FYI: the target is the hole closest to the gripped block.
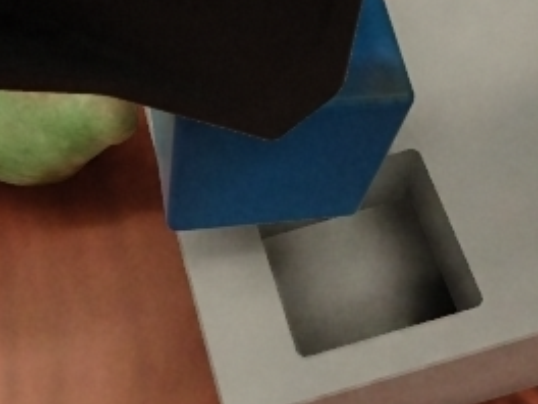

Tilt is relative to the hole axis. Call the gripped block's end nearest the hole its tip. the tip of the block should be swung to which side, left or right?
right

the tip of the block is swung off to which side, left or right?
left

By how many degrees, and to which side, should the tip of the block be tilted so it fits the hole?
14° to the right

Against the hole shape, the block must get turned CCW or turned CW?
CCW

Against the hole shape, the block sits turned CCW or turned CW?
CW

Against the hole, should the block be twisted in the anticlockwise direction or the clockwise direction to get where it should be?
anticlockwise

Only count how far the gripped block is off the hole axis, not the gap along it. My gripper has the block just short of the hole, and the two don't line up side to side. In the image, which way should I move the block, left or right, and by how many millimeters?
Right, 17.2 mm

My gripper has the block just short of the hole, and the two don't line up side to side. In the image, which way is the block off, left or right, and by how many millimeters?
Left, 17.2 mm

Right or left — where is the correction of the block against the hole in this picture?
Right

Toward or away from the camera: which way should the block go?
Toward the camera

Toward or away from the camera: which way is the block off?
Away from the camera
